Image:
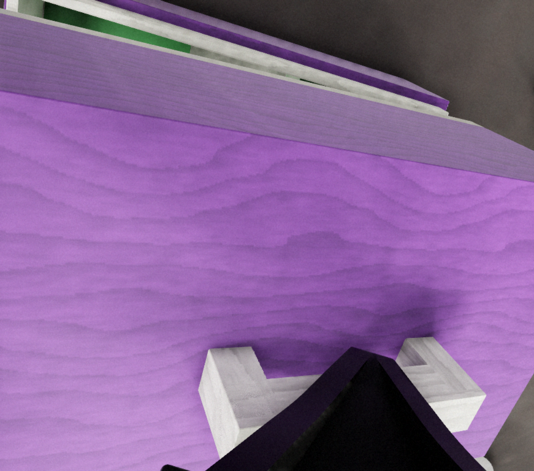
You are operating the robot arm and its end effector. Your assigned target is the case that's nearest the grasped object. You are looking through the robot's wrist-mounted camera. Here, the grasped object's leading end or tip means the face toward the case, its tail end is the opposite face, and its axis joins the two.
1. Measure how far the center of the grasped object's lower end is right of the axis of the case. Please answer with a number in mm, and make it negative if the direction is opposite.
2.7
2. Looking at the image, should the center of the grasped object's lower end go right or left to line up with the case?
Left
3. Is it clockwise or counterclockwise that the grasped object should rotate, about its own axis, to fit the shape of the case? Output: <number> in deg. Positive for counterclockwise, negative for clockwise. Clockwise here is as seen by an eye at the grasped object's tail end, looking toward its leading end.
-1
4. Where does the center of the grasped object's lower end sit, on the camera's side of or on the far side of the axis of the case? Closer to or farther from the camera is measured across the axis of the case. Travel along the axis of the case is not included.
Far side
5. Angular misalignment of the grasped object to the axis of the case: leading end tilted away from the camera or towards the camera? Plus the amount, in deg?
Towards, 5°
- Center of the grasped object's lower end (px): (240, 222)
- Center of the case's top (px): (227, 177)
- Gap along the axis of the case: 29.6 mm
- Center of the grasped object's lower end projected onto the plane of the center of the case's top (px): (235, 192)
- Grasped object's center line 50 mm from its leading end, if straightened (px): (251, 297)
